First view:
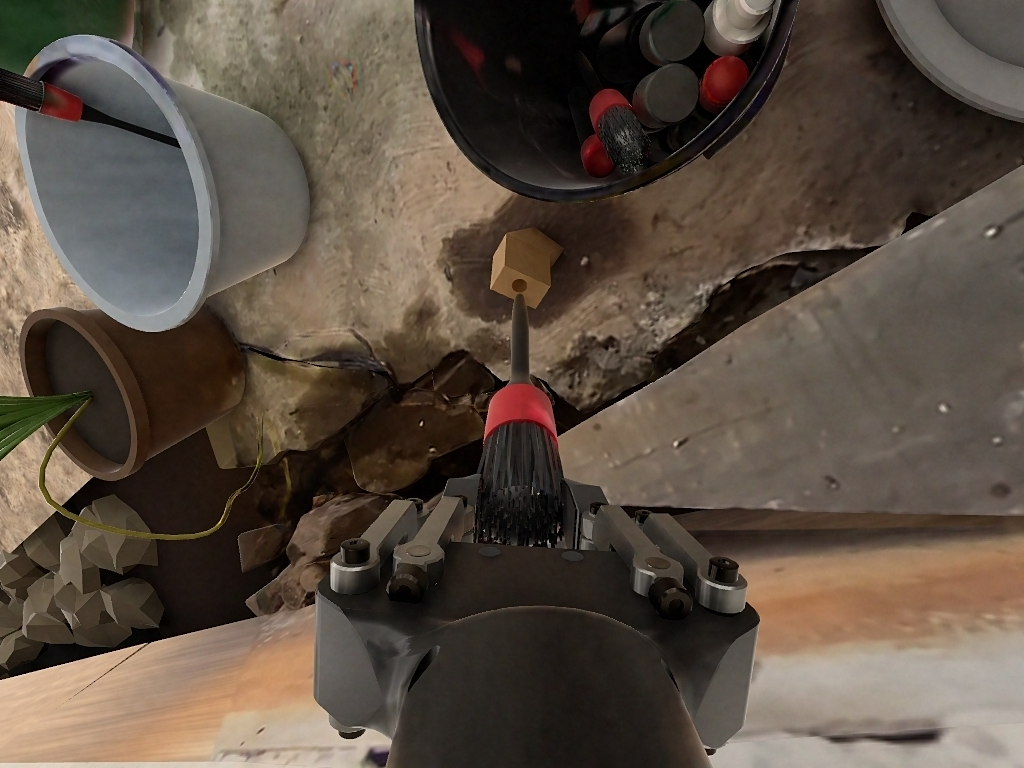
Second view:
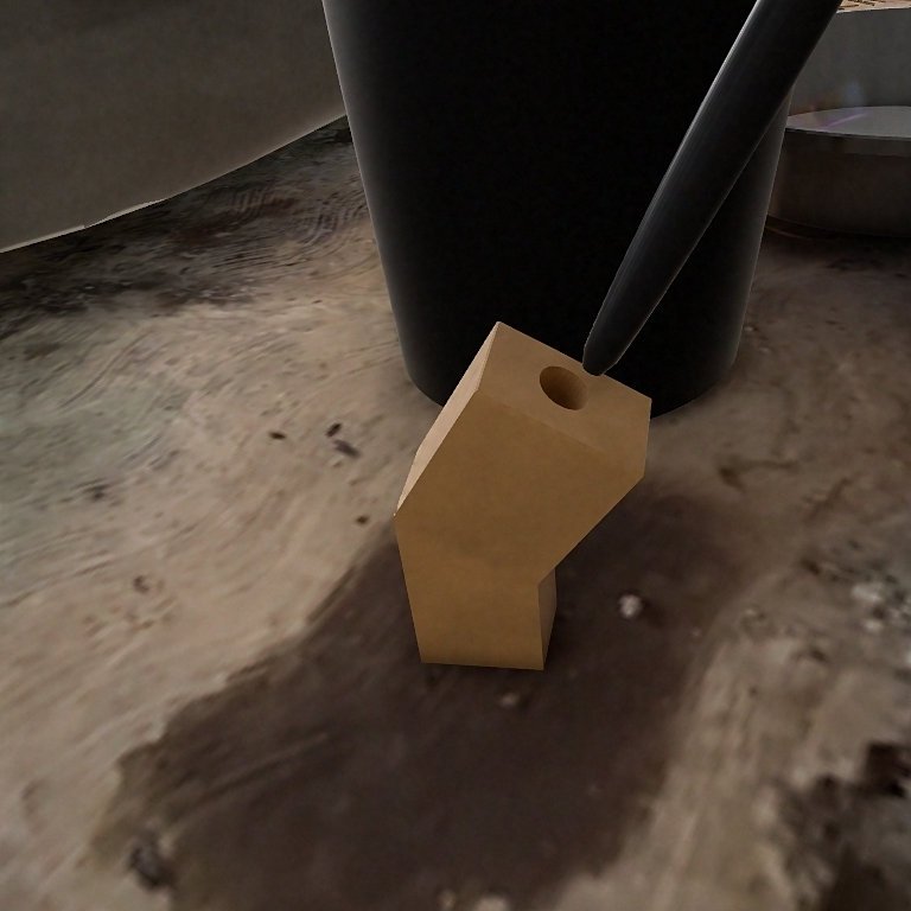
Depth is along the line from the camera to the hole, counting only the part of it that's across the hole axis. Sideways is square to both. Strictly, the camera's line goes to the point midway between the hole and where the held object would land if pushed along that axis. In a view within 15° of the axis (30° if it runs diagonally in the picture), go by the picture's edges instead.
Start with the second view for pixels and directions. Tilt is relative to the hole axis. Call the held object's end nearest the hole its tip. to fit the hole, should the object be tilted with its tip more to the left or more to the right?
left
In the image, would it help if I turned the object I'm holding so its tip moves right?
No
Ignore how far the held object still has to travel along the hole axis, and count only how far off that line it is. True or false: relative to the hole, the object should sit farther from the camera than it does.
True
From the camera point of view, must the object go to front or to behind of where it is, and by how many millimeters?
To behind, 2 mm
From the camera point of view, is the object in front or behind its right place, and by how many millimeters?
In front, 2 mm
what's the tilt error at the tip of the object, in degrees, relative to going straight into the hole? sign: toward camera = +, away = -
+9°
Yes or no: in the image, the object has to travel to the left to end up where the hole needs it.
Yes
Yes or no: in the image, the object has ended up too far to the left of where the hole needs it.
No
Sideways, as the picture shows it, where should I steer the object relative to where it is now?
Further left
